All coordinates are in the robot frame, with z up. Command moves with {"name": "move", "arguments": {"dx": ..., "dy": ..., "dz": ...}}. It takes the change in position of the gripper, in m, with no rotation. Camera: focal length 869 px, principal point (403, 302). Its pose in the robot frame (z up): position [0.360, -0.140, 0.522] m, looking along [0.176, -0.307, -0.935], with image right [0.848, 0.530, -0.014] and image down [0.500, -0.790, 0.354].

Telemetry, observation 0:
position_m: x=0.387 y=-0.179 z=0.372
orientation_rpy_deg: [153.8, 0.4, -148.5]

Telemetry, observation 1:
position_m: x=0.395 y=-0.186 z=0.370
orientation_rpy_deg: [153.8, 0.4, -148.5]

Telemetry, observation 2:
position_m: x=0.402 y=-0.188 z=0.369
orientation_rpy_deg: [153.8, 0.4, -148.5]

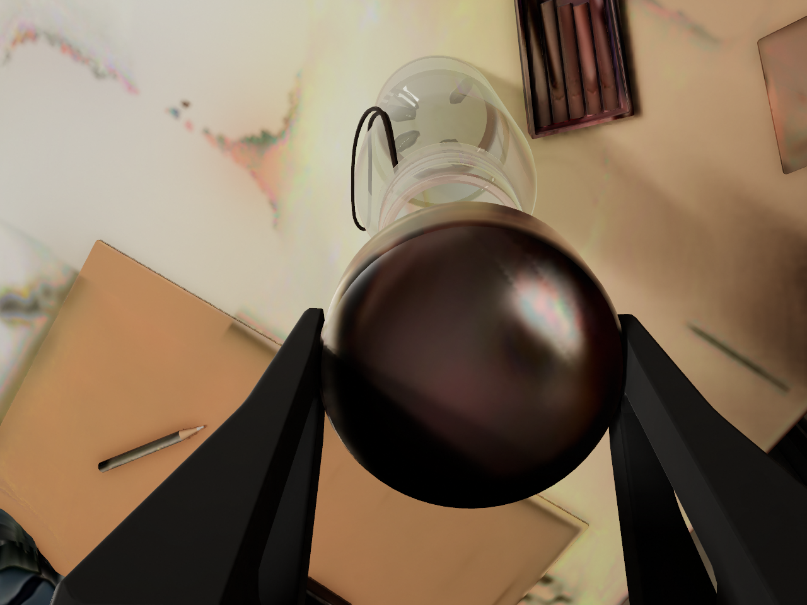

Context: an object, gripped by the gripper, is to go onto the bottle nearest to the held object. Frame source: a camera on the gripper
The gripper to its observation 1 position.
{"name": "move", "arguments": {"dx": -0.007, "dy": 0.002, "dz": 0.001}}
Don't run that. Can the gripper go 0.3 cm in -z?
{"name": "move", "arguments": {"dx": 0.000, "dy": 0.000, "dz": -0.003}}
